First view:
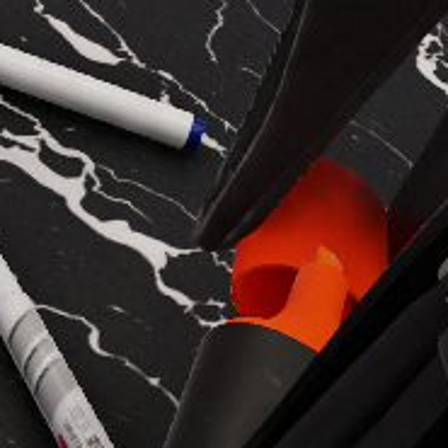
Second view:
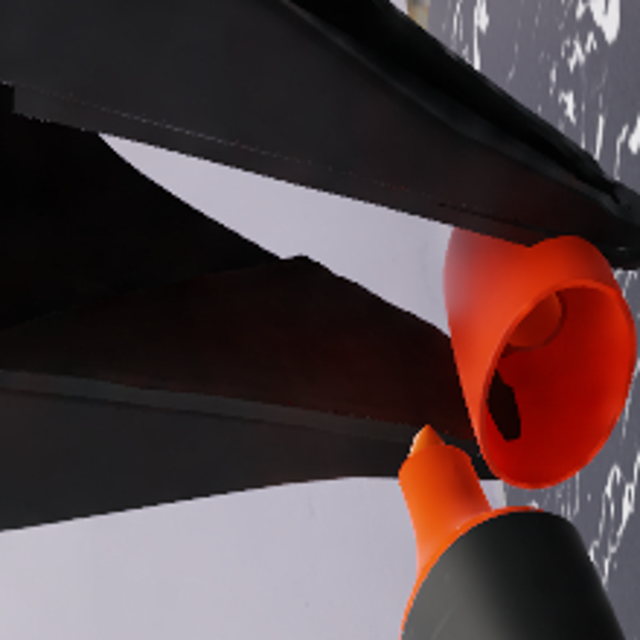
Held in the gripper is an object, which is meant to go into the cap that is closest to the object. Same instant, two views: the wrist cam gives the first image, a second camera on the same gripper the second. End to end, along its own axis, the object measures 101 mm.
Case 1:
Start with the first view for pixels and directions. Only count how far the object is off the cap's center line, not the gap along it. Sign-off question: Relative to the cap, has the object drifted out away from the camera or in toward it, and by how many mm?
In toward the camera, 16 mm
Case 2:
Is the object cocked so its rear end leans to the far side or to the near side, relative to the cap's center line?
far side
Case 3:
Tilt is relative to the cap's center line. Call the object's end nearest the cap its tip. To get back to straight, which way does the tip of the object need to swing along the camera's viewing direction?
Away from the camera
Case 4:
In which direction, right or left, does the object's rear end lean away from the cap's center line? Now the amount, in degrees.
left, 8 degrees
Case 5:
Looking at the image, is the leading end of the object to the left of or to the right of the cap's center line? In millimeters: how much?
right, 3 mm
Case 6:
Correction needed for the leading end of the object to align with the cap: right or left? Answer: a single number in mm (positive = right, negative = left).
-3
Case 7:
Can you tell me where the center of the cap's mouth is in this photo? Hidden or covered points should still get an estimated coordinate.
[308, 316]
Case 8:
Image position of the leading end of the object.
[331, 252]
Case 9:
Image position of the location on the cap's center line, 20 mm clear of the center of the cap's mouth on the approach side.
[300, 407]
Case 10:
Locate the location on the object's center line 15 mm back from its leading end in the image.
[309, 322]
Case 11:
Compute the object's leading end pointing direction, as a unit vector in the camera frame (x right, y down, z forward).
[0.27, -0.60, 0.75]
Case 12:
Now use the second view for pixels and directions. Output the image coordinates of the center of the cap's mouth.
[556, 390]
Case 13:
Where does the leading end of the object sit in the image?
[419, 433]
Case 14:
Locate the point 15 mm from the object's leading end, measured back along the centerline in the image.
[455, 528]
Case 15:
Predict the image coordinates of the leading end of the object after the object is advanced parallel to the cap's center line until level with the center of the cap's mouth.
[416, 418]
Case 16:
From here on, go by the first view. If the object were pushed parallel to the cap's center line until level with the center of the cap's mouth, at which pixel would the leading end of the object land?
[332, 240]
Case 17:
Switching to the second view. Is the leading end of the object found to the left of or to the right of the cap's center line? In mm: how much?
left, 16 mm
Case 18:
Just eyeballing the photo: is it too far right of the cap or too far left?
It's too far left.
